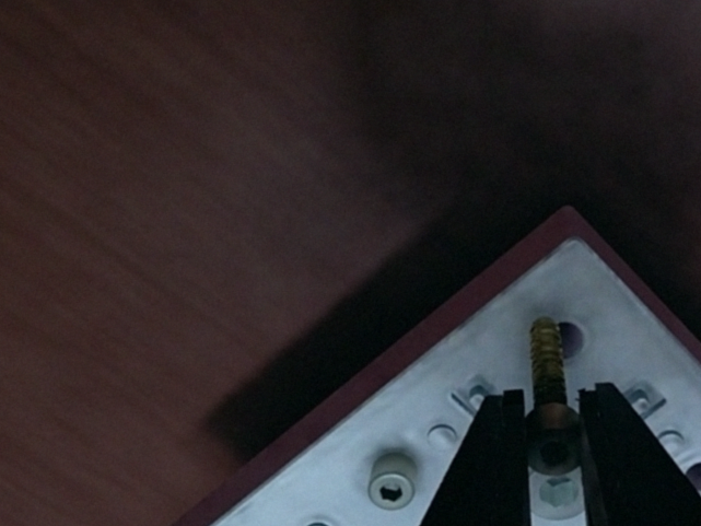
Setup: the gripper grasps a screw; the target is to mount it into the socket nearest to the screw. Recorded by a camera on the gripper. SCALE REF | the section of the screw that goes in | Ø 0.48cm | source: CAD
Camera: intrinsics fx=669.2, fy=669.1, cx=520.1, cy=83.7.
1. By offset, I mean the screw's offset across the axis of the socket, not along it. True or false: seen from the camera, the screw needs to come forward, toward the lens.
False
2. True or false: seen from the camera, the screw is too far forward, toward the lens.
True
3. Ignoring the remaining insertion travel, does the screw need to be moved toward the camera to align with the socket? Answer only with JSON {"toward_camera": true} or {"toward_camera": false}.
{"toward_camera": false}
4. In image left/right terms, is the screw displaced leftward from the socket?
Yes
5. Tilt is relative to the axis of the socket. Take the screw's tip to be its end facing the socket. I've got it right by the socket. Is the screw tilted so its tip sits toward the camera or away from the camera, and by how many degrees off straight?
Tip toward the camera, 4°
